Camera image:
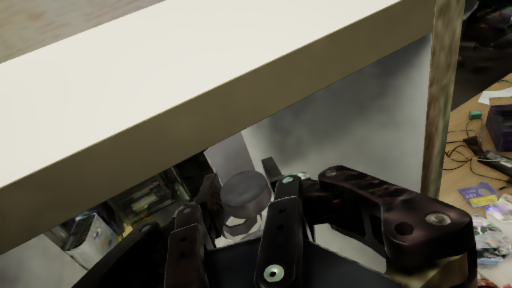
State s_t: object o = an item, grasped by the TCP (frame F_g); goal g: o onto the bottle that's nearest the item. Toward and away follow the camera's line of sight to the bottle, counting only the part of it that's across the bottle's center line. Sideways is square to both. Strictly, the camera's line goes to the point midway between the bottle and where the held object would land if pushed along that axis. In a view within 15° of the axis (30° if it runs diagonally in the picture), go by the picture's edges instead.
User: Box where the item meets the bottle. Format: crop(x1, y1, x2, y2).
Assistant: crop(180, 140, 310, 270)
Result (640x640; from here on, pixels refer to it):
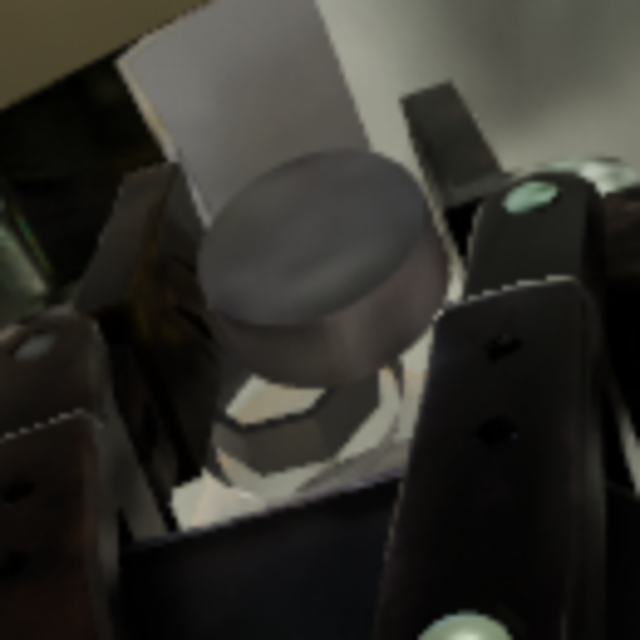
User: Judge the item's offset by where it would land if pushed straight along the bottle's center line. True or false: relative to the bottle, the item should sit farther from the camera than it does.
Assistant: False
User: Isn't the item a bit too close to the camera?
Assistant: No
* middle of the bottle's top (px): (275, 355)
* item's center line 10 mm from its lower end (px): (312, 236)
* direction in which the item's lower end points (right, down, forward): [0.29, 0.78, 0.56]
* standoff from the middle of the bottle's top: 0.003 m
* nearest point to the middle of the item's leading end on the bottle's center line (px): (266, 338)
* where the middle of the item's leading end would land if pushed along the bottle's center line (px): (346, 311)
